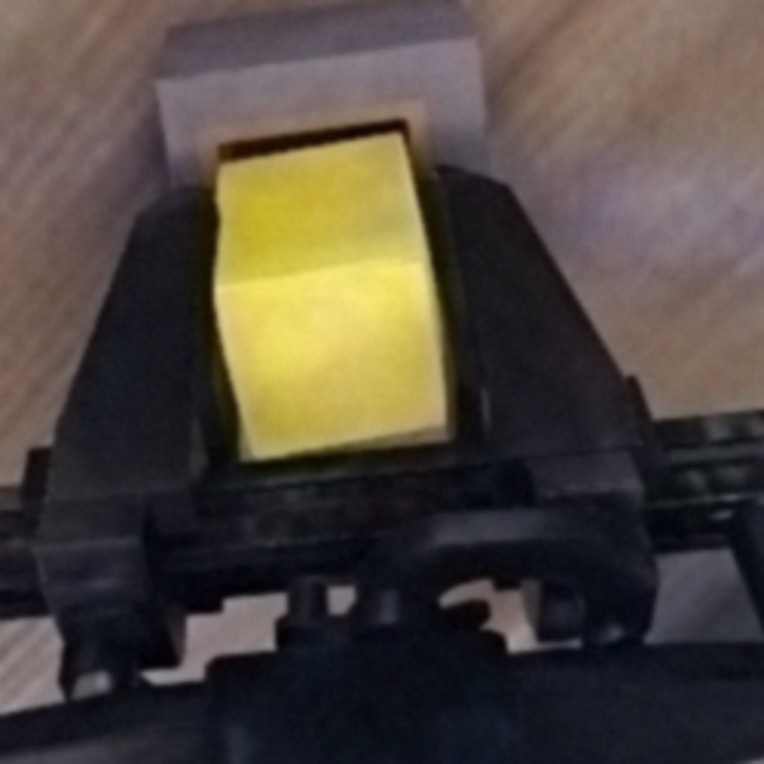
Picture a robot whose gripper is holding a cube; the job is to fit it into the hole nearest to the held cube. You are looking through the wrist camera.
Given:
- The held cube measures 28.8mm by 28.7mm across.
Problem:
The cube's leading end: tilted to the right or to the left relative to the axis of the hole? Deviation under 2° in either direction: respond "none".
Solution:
none
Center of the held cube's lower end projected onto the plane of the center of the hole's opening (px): x=325, y=218
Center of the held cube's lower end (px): x=326, y=222
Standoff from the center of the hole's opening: 1.2 mm
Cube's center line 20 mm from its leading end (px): x=332, y=306
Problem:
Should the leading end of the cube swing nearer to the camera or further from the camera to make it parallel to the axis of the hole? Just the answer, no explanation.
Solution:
Further
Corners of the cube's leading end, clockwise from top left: x=218, y=162, x=401, y=129, x=427, y=279, x=256, y=309
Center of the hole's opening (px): x=324, y=215
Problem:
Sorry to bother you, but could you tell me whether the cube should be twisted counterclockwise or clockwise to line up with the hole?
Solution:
Clockwise
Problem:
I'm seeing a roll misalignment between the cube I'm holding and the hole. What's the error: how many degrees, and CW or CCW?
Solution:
3.3° CCW
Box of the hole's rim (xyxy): [216, 117, 425, 307]
